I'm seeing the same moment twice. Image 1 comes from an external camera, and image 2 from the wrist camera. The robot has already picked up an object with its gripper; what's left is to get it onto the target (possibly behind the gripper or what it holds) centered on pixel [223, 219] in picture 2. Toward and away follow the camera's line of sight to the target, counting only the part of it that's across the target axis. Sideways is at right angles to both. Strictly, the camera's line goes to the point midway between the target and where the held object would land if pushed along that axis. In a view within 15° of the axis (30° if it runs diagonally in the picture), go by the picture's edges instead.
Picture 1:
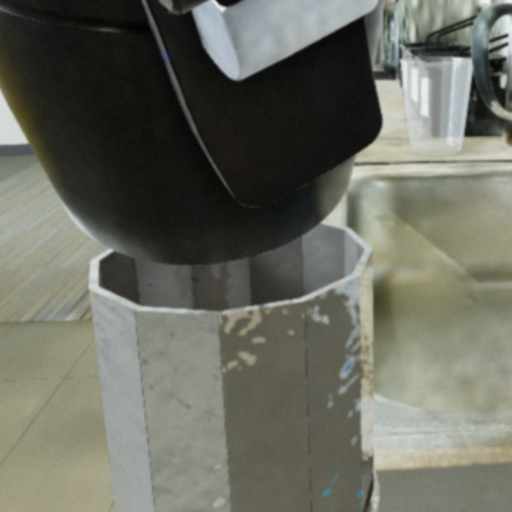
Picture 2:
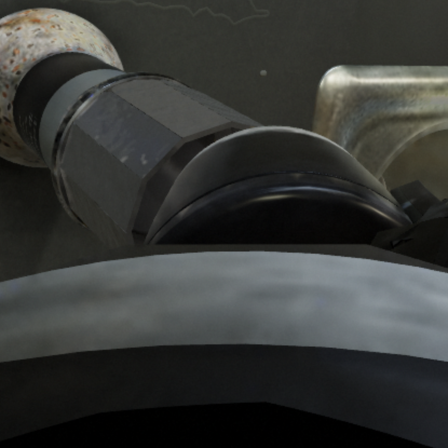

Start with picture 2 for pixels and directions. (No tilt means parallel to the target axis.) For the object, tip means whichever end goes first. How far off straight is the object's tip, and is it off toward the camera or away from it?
22°, away from the camera
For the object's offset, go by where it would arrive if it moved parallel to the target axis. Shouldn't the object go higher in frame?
No
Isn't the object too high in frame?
Yes
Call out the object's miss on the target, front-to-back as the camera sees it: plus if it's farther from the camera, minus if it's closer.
+1 mm
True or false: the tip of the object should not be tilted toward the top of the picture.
True
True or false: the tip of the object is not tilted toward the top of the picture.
False
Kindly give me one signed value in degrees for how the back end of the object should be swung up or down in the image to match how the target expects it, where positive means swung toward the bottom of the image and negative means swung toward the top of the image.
-18°
